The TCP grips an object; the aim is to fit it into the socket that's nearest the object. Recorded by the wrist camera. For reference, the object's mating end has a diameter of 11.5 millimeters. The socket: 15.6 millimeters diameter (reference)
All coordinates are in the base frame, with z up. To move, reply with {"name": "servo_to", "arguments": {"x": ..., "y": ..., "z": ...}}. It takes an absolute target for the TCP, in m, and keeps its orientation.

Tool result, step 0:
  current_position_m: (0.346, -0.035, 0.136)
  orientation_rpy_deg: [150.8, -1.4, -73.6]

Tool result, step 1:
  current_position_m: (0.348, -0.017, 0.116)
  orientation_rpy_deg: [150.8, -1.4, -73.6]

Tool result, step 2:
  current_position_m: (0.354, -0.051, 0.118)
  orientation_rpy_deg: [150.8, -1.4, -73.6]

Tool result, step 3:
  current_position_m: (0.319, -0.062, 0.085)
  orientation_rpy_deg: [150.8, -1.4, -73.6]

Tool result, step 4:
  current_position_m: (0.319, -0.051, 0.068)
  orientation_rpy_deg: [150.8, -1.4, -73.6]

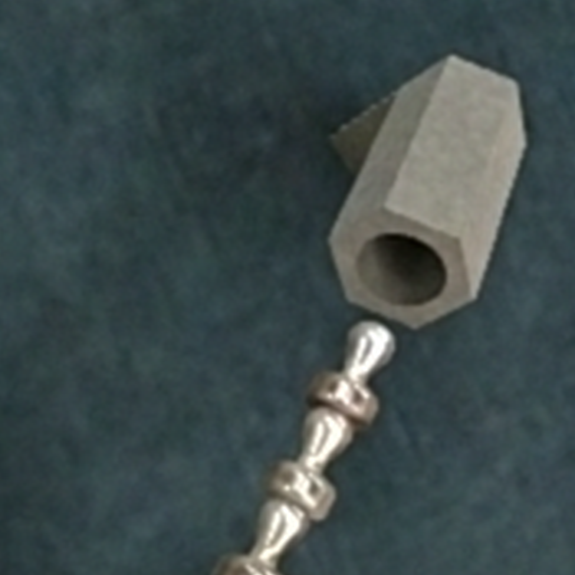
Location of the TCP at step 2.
(0.354, -0.051, 0.118)
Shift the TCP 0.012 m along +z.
{"name": "servo_to", "arguments": {"x": 0.319, "y": -0.051, "z": 0.080}}
